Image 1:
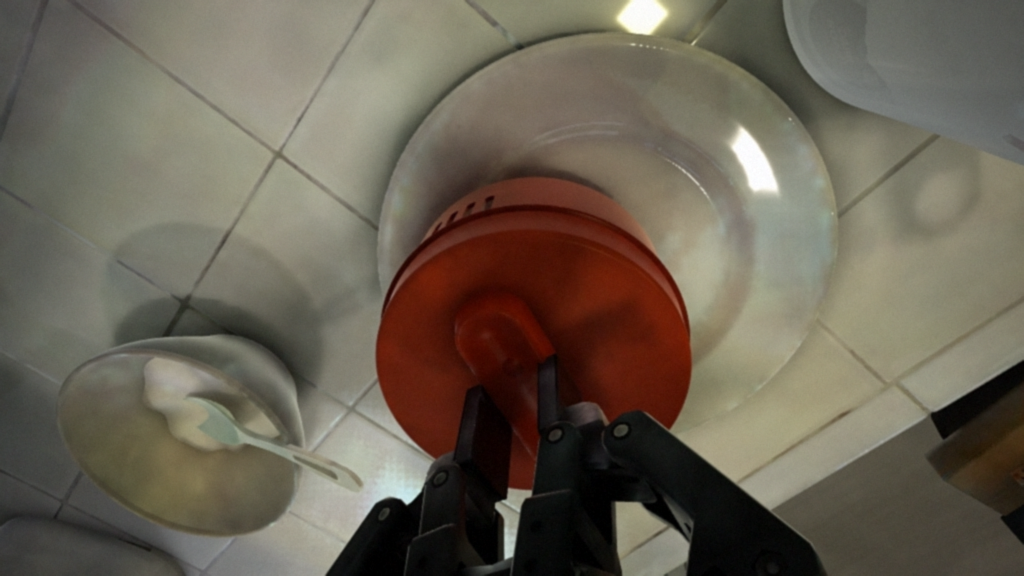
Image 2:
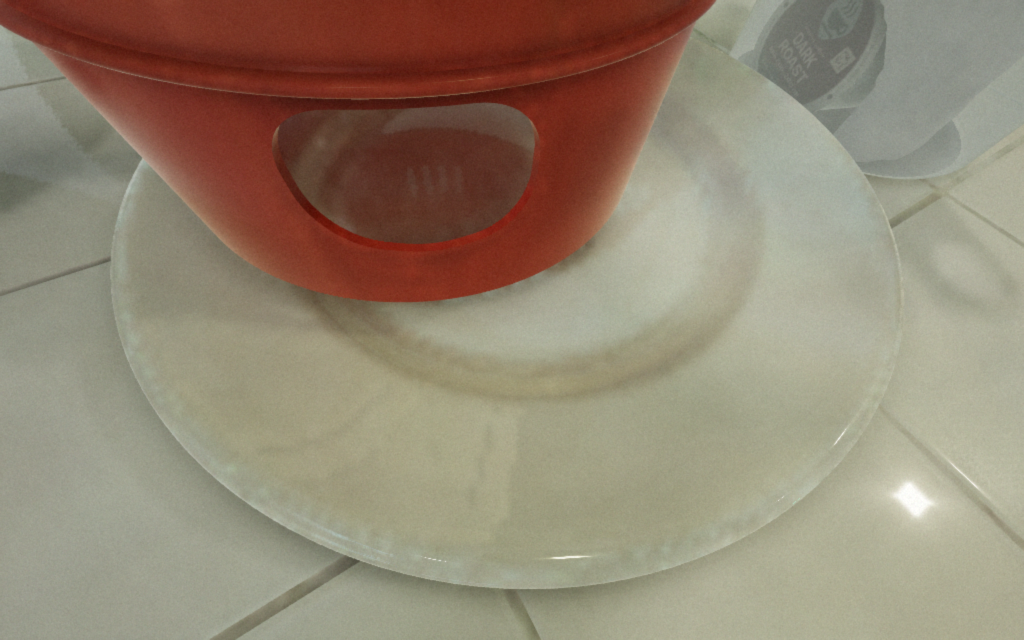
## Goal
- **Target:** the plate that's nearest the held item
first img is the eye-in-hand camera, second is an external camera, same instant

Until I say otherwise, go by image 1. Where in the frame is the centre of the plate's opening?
(596, 285)
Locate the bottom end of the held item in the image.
(535, 300)
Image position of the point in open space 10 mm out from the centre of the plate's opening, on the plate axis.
(598, 295)
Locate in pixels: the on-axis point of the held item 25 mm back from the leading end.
(533, 328)
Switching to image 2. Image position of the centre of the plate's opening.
(524, 155)
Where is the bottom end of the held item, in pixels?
(423, 125)
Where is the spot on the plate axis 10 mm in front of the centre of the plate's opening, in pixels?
(527, 123)
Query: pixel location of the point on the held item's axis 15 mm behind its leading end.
(414, 68)
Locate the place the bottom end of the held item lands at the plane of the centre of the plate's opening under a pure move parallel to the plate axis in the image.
(426, 142)
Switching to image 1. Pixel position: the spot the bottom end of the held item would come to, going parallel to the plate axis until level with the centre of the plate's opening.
(535, 295)
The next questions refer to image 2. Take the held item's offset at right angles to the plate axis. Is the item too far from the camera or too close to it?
Too far from the camera, by 5 mm.
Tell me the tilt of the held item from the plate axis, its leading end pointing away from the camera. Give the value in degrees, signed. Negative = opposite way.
0
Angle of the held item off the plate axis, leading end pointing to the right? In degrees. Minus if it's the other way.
0
